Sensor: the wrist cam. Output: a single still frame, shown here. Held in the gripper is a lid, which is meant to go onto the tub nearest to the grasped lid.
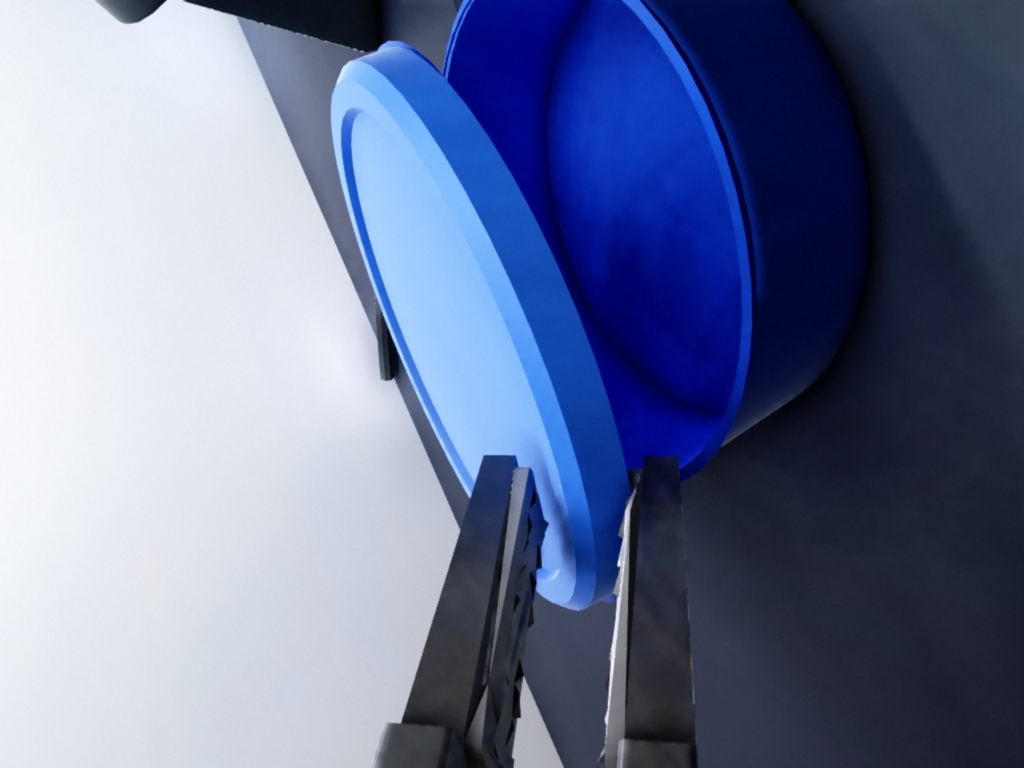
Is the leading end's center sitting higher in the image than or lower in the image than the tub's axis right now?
lower

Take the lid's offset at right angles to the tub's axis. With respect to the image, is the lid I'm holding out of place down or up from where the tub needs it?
down

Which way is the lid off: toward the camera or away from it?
Away from the camera, 4.5 mm.

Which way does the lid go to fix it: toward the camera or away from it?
Toward the camera, 4.5 mm.

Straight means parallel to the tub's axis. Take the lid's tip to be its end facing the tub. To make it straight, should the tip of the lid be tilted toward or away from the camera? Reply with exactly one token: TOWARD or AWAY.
AWAY

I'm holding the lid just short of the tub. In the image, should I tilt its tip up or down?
Down

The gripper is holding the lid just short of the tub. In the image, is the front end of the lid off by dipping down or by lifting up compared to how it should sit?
up
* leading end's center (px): x=488, y=333
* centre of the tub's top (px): x=564, y=231
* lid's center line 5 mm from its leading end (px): x=461, y=344
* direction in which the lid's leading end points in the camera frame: [0.89, -0.38, 0.23]
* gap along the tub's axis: 17.1 mm
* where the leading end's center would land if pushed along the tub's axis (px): x=573, y=304
